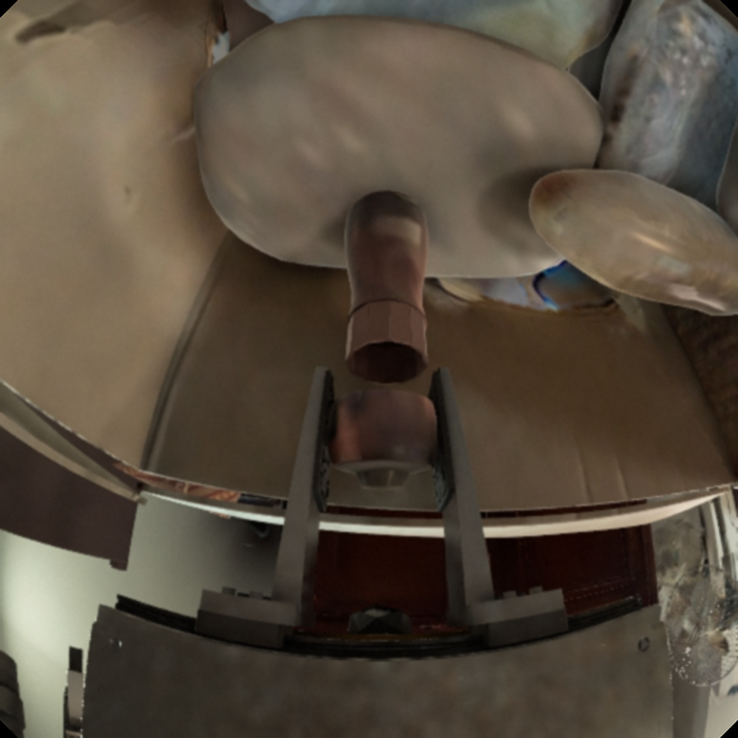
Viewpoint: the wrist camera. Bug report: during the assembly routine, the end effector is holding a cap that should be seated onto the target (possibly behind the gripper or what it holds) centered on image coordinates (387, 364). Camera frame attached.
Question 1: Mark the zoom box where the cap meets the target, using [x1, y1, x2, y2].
[230, 250, 520, 540]
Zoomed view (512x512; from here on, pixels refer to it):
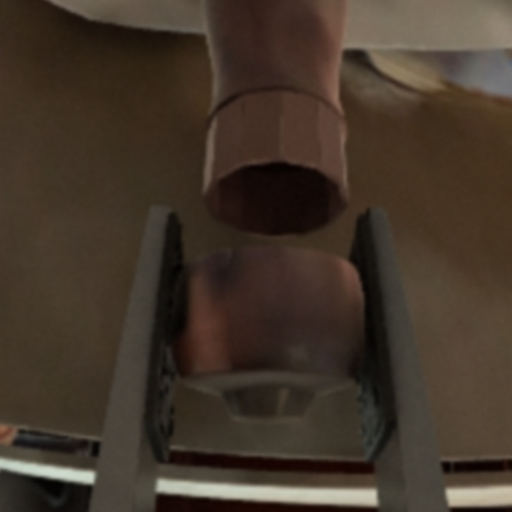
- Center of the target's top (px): [276, 202]
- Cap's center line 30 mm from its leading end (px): [267, 416]
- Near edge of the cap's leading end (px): [268, 245]
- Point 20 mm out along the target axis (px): [276, 277]
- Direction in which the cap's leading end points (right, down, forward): [0.02, -0.90, 0.43]
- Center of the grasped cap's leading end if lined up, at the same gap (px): [275, 283]
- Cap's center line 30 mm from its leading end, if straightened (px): [266, 413]
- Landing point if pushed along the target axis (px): [269, 197]
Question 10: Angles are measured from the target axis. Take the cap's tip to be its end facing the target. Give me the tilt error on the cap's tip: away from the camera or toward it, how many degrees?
Toward the camera, 8°
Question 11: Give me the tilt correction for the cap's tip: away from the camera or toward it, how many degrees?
Away from the camera, 8°
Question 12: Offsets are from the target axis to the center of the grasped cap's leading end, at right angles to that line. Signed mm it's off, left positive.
1.6 mm
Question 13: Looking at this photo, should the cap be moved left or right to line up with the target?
It should be moved right.
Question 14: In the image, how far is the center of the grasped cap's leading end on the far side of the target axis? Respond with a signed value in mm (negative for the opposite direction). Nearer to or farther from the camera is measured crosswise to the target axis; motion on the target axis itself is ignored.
-1.9
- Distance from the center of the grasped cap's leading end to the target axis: 2.5 mm
